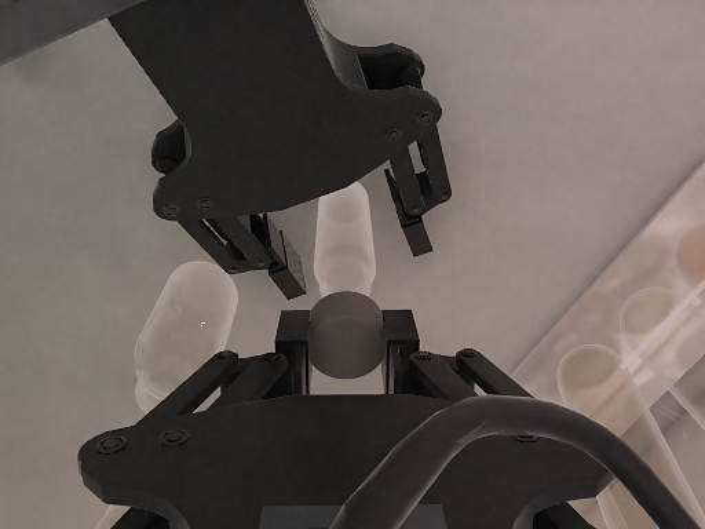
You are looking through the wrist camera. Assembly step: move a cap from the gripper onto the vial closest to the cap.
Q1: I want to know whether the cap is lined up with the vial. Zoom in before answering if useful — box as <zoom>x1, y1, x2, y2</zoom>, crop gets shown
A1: <zoom>240, 180, 460, 400</zoom>
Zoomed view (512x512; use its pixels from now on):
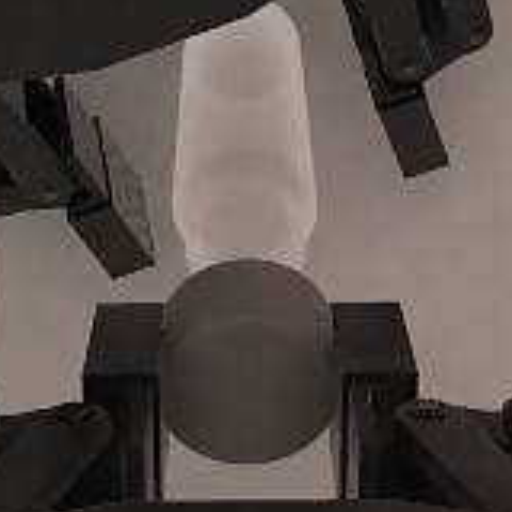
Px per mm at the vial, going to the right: 7.5
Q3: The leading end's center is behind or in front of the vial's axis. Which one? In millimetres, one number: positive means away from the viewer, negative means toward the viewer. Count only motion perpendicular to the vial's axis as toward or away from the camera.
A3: -5.7
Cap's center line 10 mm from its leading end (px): (247, 383)
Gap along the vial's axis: 29.6 mm
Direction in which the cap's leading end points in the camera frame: [-0.01, -0.51, 0.86]
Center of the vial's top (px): (245, 252)
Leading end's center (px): (246, 329)
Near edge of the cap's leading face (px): (244, 254)
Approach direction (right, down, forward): [-0.02, -0.44, 0.90]
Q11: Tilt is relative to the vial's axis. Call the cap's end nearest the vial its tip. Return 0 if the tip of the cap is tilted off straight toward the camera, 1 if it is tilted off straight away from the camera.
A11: 0
